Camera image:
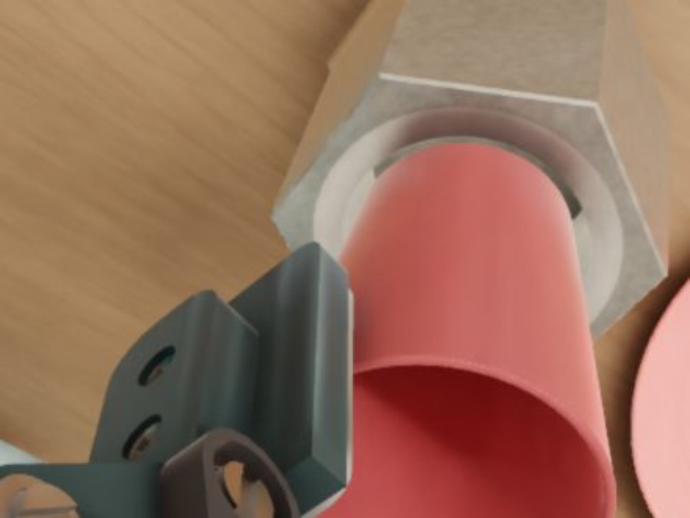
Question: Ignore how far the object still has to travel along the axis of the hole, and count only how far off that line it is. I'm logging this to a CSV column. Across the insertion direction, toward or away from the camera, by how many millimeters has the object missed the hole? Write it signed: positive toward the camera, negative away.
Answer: 7.0

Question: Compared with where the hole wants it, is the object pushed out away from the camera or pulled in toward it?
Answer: Pulled in

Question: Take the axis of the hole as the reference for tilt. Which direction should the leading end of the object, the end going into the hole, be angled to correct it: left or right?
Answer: right

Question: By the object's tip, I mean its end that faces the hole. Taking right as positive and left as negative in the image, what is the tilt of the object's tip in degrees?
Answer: -3°
